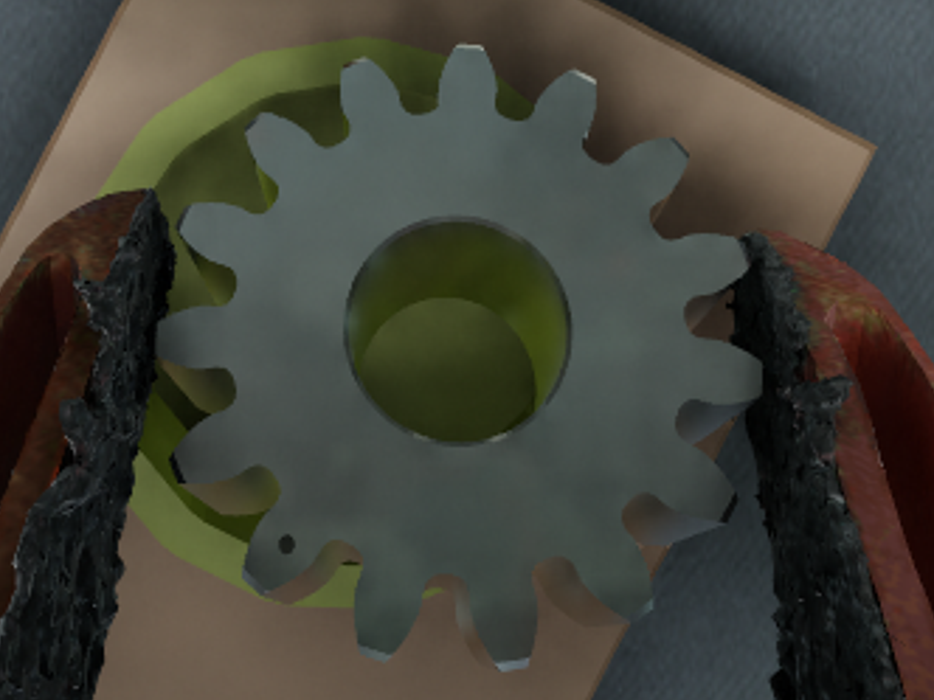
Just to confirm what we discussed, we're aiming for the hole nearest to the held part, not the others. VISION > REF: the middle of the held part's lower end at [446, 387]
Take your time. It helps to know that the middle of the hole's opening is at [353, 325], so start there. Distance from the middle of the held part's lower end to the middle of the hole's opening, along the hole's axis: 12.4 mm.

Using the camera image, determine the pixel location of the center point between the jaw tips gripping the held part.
[454, 276]

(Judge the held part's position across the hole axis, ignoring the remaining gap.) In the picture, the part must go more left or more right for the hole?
More left

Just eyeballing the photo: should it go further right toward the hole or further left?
It should go further left.

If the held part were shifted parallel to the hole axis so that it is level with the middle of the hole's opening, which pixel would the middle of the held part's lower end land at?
[434, 344]

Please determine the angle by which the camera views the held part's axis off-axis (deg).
9°

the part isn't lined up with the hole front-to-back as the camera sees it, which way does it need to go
forward, toward the camera

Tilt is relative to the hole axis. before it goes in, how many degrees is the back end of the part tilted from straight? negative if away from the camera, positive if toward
+28°

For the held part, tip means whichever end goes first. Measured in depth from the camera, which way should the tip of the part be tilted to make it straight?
Toward the camera

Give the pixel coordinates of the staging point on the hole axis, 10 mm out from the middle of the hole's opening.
[356, 358]

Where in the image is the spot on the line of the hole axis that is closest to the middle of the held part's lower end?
[357, 367]

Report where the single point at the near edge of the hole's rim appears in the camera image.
[303, 86]

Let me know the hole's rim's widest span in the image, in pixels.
489 px

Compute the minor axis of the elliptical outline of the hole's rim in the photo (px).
479 px

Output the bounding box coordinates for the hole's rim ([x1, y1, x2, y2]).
[108, 85, 593, 566]

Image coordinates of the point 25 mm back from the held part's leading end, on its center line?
[457, 327]
